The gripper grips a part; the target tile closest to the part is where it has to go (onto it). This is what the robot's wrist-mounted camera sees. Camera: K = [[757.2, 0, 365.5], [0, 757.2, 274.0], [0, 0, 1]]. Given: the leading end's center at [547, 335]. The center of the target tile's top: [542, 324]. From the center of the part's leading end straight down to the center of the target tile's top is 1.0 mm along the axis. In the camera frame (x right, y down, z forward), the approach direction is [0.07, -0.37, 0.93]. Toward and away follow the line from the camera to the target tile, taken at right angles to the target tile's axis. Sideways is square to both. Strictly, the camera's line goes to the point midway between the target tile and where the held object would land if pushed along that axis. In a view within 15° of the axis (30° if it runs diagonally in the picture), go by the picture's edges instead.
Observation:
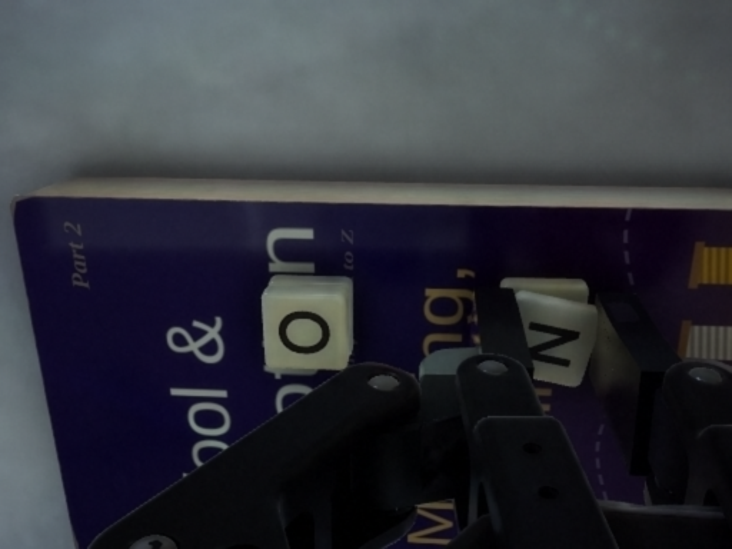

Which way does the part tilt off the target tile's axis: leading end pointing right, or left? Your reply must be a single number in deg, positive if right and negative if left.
1
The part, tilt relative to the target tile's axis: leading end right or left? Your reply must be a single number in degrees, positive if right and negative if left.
1
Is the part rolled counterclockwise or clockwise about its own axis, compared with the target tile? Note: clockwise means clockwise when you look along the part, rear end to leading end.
clockwise
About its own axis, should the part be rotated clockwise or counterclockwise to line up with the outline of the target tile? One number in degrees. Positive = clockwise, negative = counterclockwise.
-11
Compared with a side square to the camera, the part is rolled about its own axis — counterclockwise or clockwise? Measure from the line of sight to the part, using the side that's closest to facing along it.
clockwise
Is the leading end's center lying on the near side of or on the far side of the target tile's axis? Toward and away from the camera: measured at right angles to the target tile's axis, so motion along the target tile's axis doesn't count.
far side
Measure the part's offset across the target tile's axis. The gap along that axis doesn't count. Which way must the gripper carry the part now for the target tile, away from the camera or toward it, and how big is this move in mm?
Toward the camera, 2 mm.
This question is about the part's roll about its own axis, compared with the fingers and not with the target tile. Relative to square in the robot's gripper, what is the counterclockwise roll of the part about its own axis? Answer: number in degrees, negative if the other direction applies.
-11
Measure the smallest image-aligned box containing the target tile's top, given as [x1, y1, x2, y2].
[497, 283, 590, 363]
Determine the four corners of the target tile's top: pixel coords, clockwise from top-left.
[501, 283], [590, 285], [582, 363], [497, 361]
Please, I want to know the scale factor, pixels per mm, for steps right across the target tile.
4.5
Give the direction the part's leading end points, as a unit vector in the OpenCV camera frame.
[0.09, -0.38, 0.92]
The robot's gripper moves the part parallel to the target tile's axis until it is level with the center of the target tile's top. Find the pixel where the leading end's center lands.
[546, 333]
